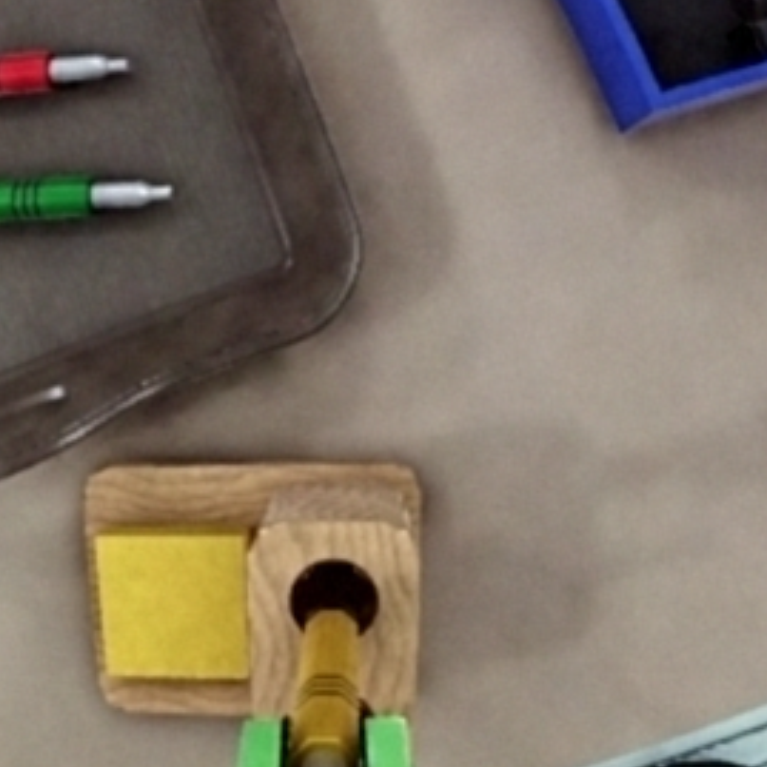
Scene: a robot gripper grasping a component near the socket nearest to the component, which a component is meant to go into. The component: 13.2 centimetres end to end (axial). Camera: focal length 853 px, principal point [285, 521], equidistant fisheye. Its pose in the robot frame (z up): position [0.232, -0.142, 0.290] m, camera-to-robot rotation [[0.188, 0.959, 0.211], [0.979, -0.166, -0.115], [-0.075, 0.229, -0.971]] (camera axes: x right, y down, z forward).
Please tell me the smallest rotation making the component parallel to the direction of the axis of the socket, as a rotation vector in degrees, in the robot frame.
[0, -1, 0]
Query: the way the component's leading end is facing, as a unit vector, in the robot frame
[-0.02, 0.00, -1.00]
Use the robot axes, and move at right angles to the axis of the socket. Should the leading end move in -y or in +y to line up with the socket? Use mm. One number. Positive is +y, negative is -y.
1
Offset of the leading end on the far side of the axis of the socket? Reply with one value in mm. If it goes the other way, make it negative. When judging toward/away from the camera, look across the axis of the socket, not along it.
4
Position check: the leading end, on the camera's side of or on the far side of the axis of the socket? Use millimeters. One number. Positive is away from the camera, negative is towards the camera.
4
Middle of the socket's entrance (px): [333, 601]
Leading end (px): [332, 622]
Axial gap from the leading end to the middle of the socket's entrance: 6 mm
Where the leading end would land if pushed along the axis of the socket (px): [332, 614]
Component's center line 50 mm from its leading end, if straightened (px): [326, 704]
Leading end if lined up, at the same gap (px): [333, 609]
